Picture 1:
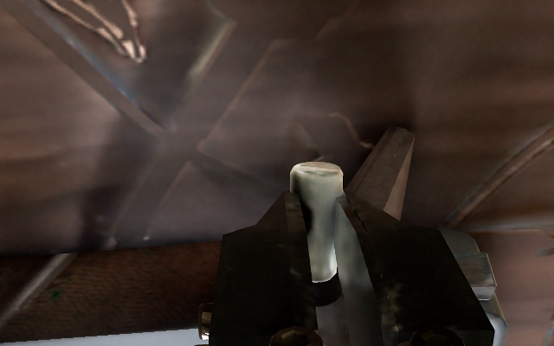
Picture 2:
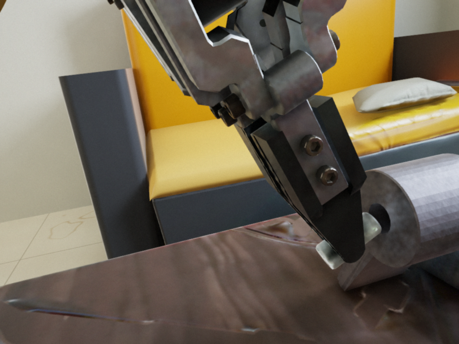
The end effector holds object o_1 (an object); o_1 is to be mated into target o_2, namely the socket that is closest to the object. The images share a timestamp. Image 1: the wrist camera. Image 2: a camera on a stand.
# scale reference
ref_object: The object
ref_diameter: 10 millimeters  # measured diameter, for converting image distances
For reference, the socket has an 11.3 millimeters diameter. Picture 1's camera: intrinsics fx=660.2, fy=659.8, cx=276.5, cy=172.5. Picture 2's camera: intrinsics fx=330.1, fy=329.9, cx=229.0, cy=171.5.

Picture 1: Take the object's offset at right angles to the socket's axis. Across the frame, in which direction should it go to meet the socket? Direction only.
right
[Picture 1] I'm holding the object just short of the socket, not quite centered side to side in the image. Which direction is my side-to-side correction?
Rightward.
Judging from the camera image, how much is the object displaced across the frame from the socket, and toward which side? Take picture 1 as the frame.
0.6 mm toward the left
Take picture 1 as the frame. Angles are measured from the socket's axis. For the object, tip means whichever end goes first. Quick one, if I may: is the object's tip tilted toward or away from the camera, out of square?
Toward
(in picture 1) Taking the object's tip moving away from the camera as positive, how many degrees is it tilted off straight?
-27°
